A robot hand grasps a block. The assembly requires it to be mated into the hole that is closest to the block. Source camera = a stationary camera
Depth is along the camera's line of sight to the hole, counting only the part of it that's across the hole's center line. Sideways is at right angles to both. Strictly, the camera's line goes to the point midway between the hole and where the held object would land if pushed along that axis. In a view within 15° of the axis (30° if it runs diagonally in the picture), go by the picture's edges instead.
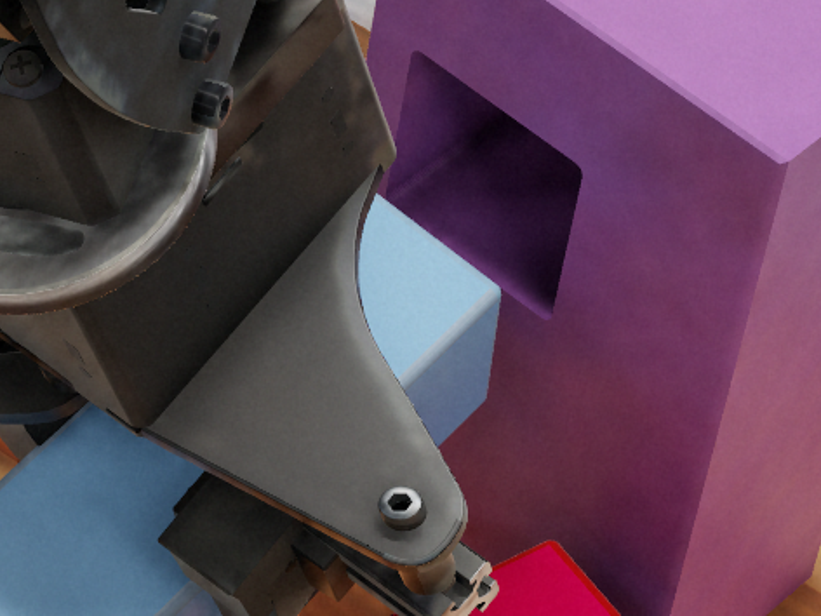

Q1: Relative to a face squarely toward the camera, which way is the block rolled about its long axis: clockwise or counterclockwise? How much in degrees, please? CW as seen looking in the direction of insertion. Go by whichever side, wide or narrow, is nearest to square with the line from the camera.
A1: counterclockwise, 20°
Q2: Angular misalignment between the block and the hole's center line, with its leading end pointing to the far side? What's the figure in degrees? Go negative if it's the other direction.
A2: -9
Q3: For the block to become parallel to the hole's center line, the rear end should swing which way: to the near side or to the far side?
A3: near side
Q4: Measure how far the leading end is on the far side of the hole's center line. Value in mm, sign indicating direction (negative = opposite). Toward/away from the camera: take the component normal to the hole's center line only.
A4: 10
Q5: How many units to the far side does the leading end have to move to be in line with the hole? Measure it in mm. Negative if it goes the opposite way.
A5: -10
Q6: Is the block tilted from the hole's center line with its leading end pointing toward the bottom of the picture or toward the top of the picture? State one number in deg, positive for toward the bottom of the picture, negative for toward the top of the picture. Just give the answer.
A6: -7
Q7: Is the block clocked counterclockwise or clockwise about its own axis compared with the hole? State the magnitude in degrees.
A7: clockwise, 5°
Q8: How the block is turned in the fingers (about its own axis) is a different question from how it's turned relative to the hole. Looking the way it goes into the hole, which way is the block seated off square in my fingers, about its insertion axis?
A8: Clockwise
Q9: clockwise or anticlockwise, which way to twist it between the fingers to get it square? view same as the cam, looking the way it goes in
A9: anticlockwise
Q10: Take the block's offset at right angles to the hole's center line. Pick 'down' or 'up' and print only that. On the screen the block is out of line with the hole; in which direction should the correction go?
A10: up
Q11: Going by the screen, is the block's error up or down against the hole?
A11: The error is down on the screen.
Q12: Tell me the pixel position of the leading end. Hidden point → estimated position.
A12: [415, 280]
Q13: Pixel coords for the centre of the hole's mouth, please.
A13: [481, 186]
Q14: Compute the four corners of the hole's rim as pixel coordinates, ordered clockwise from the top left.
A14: [412, 45], [584, 169], [550, 324], [384, 202]
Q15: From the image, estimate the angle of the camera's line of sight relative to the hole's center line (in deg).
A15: 54°
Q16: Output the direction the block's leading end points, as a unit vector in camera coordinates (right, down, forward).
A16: [0.64, -0.61, 0.46]
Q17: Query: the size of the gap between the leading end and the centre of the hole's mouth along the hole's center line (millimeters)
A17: 11 mm
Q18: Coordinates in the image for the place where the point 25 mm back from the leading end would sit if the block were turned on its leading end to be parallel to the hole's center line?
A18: [289, 373]
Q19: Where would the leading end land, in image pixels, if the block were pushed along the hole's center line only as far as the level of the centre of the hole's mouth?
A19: [469, 240]
